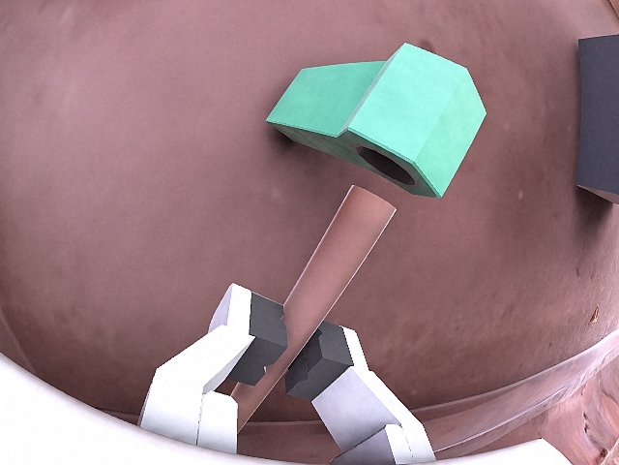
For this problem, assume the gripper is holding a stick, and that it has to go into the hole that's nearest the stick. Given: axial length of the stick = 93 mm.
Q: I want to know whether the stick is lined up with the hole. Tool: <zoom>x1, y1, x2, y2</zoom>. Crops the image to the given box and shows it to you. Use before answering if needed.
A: <zoom>240, 120, 490, 370</zoom>
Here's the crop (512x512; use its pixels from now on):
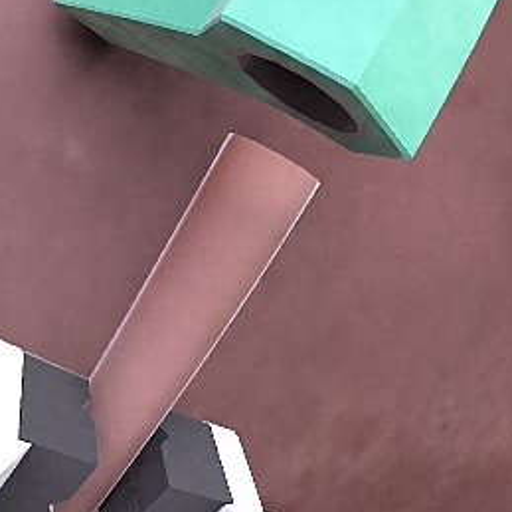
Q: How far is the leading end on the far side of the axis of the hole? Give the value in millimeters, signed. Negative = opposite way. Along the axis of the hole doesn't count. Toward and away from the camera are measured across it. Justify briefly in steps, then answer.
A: Leading end at (274, 158), hole at (296, 94)
Gap along the axis ≈ 8.5 mm
Pushed straight in, it lands at (312, 97)
Its miss has a component of 5.8 px to the near side
Scale that way ≈ 1.89 px/mm
Offset = 5.8 / 1.89 = 3.1 mm
Final answer: -3.1
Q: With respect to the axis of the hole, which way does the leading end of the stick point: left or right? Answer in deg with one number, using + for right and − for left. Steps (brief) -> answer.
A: Leading end at (274, 158)
50 mm back along its center line: (75, 499)
If it were straight, that would be at (53, 488)
The difference has a component of 24.0 px right
At about 7.62 px/mm, that's 24.0 / 7.62 = 3.1 mm
Its rear end leans asin(3.1 / 50) = 4° that way, so its leading end points left
Final answer: -4
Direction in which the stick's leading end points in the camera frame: [0.48, -0.87, -0.11]
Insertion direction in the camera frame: [0.54, -0.84, -0.10]
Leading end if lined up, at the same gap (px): (260, 152)
